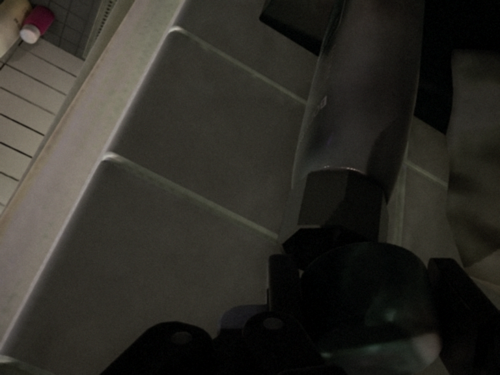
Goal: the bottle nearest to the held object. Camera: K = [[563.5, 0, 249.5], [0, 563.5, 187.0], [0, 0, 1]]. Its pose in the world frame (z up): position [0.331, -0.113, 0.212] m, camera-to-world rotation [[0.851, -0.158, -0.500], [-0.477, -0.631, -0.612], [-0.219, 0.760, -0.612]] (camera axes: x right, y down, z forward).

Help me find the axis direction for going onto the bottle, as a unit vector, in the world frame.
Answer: [0.00, 0.00, -1.00]
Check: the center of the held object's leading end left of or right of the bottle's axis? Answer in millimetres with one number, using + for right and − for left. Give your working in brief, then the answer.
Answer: Leading end at [361, 278], bottle at [330, 255]
Gap along the axis ≈ 5.5 mm
Pushed straight on, it lands at [363, 262]
Its miss has a component of 33.5 px right
Scale that way ≈ 3.52 px/mm
Offset = 33.5 / 3.52 = 9.5 mm
Answer: 9.5
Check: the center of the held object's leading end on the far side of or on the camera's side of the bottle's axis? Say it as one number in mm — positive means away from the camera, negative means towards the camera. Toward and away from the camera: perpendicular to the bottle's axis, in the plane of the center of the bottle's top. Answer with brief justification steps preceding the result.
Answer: Leading end at [361, 278], bottle at [330, 255]
Gap along the axis ≈ 5.5 mm
Pushed straight on, it lands at [363, 262]
Its miss has a component of 1.1 px away from the camera
Scale that way ≈ 1.89 px/mm
Offset = 1.1 / 1.89 = 0.6 mm
Answer: 0.6
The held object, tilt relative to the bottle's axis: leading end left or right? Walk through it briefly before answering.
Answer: Leading end at [361, 278]
20 mm back along its center line: [371, 343]
If it were straight, that would be at [353, 344]
The difference has a component of 17.4 px right
At about 3.97 px/mm, that's 17.4 / 3.97 = 4.4 mm
Its tail end leans asin(4.4 / 20) = 13° that way, so its leading end points left
Answer: Left
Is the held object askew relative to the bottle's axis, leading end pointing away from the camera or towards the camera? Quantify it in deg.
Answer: 4° away
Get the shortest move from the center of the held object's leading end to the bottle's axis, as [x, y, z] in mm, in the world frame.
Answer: [-8.3, 4.7, 0.0]
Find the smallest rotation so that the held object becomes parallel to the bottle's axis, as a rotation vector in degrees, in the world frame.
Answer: [-2, -13, 0]
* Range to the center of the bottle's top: 16.6 cm
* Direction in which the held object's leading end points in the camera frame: [0.00, -0.72, 0.69]
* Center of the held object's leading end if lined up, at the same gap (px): [327, 272]
